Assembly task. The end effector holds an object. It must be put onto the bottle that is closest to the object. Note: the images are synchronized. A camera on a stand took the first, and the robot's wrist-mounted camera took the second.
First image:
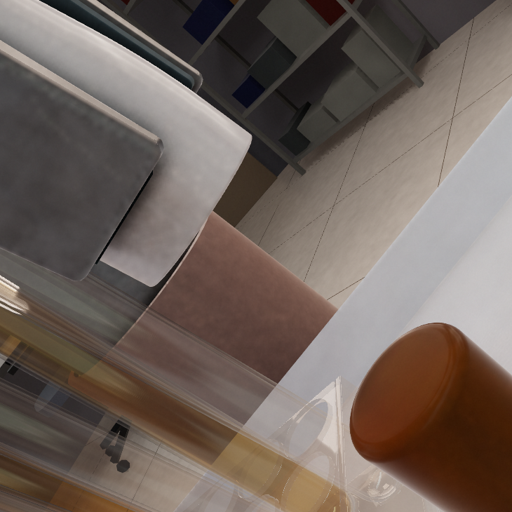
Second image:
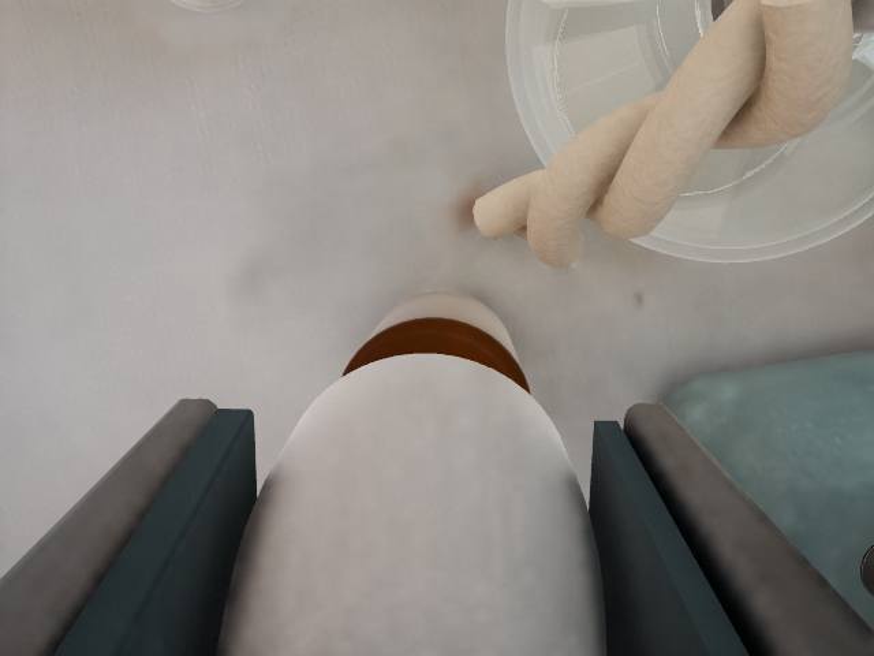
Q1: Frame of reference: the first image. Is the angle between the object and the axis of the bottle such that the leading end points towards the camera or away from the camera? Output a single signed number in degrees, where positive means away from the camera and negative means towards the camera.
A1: -3
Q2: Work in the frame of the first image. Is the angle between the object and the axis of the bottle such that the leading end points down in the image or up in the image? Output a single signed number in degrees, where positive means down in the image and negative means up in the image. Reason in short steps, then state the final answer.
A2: Leading end at (202, 210)
10 mm back along its center line: (145, 174)
If it were straight, that would be at (149, 169)
The difference has a component of 6.2 px down in the image
At about 6.42 px/mm, that's 6.2 / 6.42 = 1.0 mm
Its tail end leans asin(1.0 / 10) = 6° that way, so its leading end points up in the image
Final answer: -6
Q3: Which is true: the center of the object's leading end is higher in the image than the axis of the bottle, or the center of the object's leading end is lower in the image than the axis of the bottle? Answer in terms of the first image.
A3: higher
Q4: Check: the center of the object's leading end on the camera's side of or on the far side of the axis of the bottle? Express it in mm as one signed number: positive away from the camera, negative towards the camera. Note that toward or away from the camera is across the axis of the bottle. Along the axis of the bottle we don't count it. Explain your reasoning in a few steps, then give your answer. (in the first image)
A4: The first image: leading end at (202, 210), bottle at (398, 382)
The second image: leading end at (425, 493), bottle at (434, 421)
Let g be the gap along the axis, d the offset away from the first image's camera, and s the offset downward in the first image
s ≈ -3.3 mm
In the first image it looks 42.2 mm out along the axis: 0.86 g + 0.52 d + 0.01 s = 42.2
In the second image it looks -0.3 mm across the axis (right is positive): -0.89 d + 0.46 s = -0.3
Solving: g = 49.9 mm, d = -1.4 mm
Final answer: -1.4
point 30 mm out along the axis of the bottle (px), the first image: (282, 295)
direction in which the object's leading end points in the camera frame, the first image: [0.77, 0.51, 0.38]
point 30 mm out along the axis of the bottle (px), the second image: (430, 473)
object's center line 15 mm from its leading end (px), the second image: (420, 563)
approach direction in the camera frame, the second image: [0.01, -0.12, 0.99]
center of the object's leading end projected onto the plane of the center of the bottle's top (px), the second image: (434, 398)
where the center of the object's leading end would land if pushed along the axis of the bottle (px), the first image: (411, 371)
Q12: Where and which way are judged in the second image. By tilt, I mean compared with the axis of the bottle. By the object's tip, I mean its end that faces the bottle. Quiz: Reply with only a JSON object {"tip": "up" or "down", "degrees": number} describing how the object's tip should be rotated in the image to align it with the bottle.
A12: {"tip": "down", "degrees": 6}
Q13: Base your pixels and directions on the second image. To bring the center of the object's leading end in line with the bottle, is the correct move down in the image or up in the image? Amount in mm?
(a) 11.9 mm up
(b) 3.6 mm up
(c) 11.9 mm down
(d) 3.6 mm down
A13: d
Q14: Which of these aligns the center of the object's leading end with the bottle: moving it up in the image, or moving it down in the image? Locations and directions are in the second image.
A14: down
